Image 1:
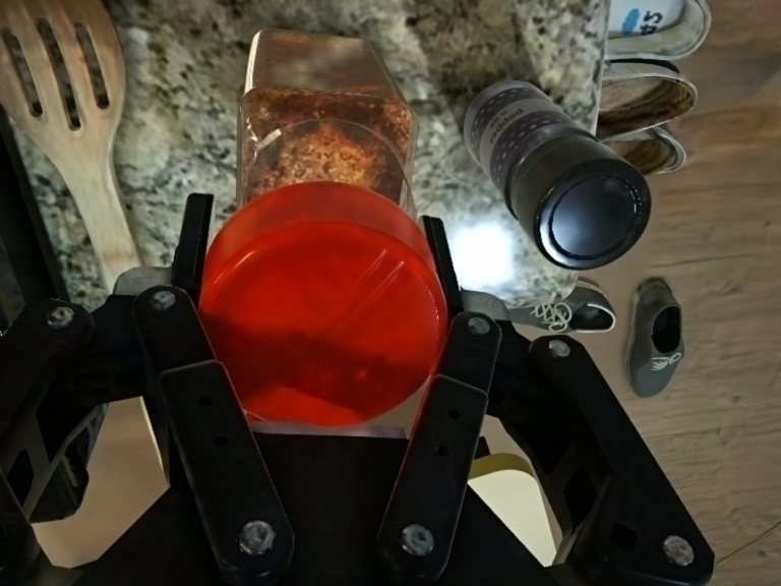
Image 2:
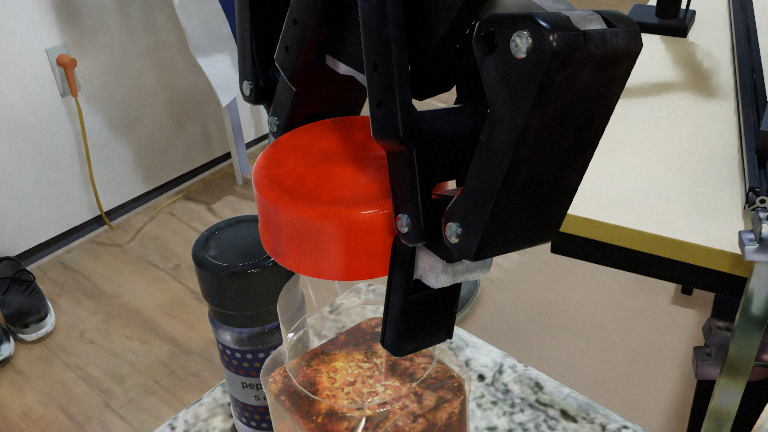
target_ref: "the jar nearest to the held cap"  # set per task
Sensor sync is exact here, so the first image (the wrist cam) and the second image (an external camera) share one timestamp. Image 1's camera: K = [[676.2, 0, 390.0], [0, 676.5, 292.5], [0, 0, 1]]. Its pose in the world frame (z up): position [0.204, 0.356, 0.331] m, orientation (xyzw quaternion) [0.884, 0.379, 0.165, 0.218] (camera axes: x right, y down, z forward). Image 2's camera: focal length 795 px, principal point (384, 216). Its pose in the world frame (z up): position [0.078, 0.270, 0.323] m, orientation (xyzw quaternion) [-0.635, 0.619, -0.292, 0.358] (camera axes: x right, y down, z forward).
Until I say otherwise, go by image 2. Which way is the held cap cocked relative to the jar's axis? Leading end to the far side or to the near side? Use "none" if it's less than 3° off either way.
none
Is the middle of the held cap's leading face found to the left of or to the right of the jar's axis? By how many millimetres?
Right, 2.8 mm
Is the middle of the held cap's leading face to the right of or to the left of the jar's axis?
Right
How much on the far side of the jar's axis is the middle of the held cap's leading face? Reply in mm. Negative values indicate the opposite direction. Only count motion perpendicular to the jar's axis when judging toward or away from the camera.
-3.0
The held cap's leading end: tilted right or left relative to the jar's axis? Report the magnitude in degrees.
Left, 1°
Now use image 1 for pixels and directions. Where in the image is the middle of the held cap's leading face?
(321, 287)
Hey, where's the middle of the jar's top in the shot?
(331, 230)
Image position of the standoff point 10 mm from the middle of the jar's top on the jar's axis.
(332, 246)
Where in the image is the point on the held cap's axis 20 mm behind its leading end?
(325, 334)
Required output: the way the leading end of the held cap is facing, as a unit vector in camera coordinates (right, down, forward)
[-0.13, -0.53, 0.84]
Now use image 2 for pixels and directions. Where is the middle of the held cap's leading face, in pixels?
(356, 222)
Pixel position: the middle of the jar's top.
(355, 297)
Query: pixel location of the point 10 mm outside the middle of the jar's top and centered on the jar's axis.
(352, 273)
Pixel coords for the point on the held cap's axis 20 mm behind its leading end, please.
(350, 164)
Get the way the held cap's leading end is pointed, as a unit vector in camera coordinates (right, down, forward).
[0.06, 0.83, 0.56]
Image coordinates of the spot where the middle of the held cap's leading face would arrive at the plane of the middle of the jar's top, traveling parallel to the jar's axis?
(365, 302)
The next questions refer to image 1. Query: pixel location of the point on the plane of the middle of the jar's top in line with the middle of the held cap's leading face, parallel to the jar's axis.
(316, 232)
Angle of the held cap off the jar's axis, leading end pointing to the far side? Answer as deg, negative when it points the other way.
-1
